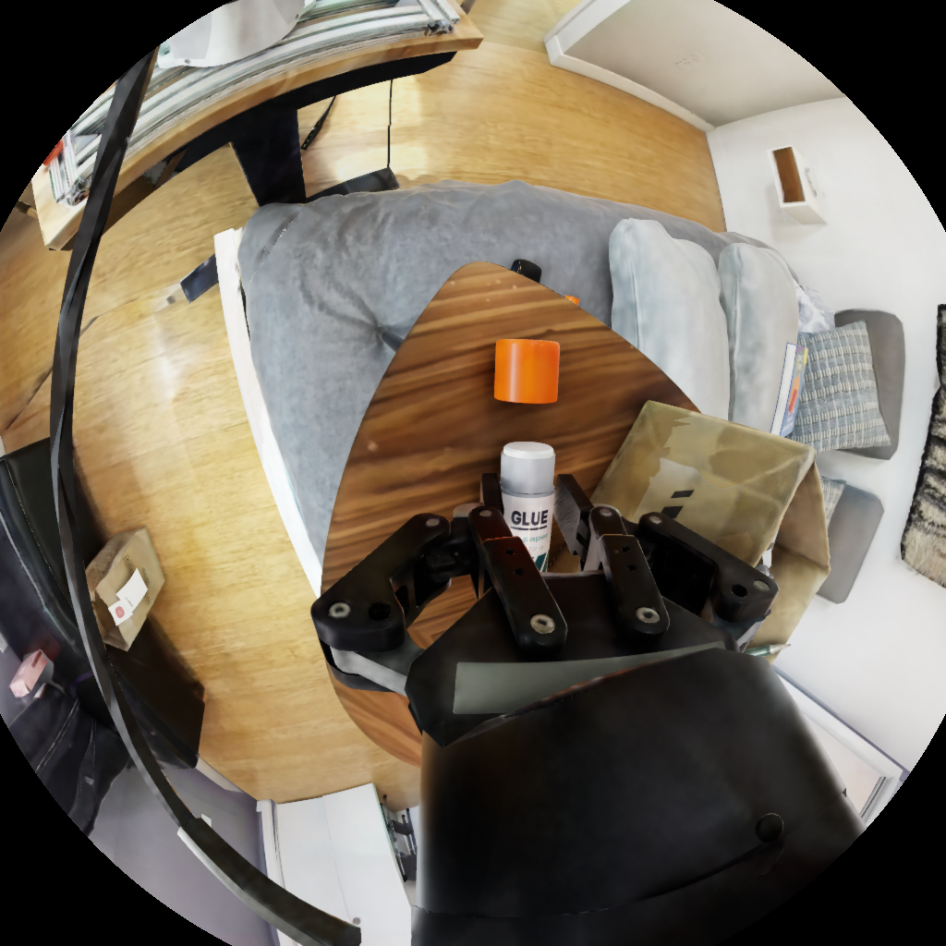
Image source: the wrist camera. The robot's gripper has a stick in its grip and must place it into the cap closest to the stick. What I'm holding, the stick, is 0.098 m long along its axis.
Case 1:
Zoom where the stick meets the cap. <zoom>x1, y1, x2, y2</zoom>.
<zoom>420, 360, 620, 560</zoom>
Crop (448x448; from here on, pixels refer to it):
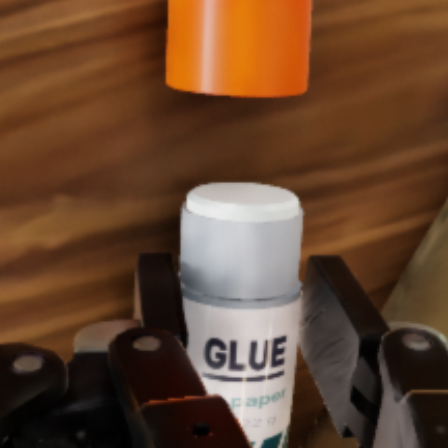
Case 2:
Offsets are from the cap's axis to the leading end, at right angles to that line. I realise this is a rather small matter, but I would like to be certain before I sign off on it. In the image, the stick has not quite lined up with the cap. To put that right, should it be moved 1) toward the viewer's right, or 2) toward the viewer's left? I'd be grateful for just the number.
2
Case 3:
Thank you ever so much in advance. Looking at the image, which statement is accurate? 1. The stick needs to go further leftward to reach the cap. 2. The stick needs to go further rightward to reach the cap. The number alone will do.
1
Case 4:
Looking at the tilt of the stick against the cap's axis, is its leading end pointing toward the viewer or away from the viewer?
Away
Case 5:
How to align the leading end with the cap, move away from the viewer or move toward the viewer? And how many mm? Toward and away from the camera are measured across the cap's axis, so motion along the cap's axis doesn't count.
Can't tell exactly from this view: probably between 11.0 mm toward and 3.0 mm away. I'd look again from closer, or from another side.
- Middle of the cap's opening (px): (236, 86)
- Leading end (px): (243, 192)
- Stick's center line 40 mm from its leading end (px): (232, 375)
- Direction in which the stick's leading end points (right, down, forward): [0.01, -0.96, -0.29]
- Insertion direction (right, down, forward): [0.01, -0.94, -0.33]
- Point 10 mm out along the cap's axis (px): (234, 137)
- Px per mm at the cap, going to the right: 5.2
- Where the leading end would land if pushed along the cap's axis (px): (249, 86)
